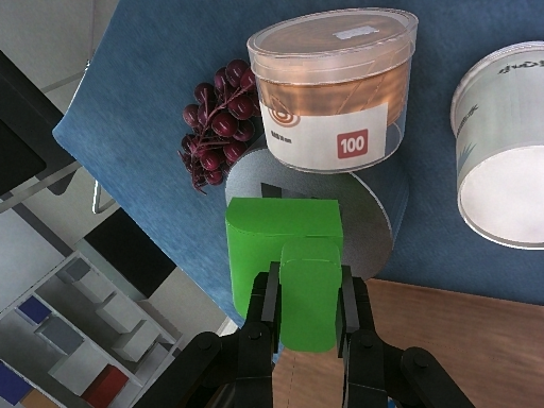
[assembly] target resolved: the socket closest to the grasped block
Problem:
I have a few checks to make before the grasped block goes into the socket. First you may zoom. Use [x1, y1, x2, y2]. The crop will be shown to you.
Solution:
[210, 60, 460, 310]
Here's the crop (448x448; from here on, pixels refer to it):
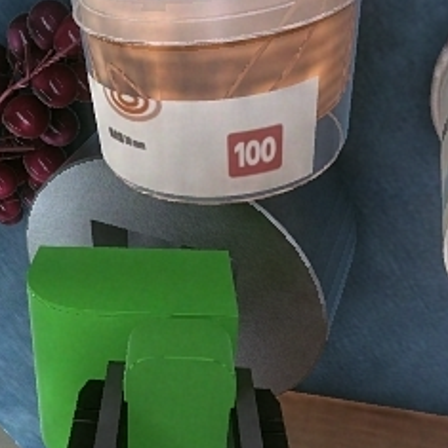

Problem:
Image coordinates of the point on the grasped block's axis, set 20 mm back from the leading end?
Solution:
(128, 361)

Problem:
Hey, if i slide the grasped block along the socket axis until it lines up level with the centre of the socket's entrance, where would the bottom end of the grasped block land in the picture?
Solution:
(177, 256)

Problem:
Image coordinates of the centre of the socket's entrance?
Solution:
(160, 295)

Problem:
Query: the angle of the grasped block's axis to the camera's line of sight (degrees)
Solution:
34°

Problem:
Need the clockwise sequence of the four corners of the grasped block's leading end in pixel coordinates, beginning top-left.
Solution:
(39, 245), (228, 250), (216, 399), (51, 391)

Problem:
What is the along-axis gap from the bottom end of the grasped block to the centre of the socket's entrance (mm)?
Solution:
40.4 mm

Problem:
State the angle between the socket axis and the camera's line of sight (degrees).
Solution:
50°

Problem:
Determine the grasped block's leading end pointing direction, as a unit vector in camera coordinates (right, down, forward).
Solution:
[0.10, -0.46, 0.88]

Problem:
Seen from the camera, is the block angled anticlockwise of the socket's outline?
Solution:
Yes

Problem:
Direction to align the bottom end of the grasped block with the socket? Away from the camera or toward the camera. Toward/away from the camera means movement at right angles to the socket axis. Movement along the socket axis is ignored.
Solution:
Away

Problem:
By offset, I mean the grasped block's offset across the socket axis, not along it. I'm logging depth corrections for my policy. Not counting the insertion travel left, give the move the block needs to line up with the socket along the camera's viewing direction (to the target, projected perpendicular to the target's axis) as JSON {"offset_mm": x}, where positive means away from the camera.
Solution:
{"offset_mm": 25.5}

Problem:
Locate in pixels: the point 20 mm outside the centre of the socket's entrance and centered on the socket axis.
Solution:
(140, 327)

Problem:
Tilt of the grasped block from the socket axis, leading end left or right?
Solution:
Left

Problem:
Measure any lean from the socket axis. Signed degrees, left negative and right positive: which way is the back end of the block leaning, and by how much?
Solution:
+14°

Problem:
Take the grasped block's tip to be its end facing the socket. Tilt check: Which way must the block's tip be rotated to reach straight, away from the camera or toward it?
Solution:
The tip must be rotated 22° toward the camera.

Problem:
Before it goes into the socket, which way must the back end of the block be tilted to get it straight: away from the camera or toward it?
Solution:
The back end must be tilted 22° away from the camera.

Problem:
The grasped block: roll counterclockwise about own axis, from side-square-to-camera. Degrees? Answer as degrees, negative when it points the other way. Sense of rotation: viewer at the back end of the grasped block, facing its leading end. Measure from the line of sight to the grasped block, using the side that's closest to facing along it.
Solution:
6

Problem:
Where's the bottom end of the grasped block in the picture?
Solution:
(132, 326)

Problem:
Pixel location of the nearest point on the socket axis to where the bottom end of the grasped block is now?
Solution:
(117, 364)

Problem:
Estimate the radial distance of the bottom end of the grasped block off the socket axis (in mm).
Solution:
25.7 mm

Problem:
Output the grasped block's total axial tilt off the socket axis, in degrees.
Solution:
26°
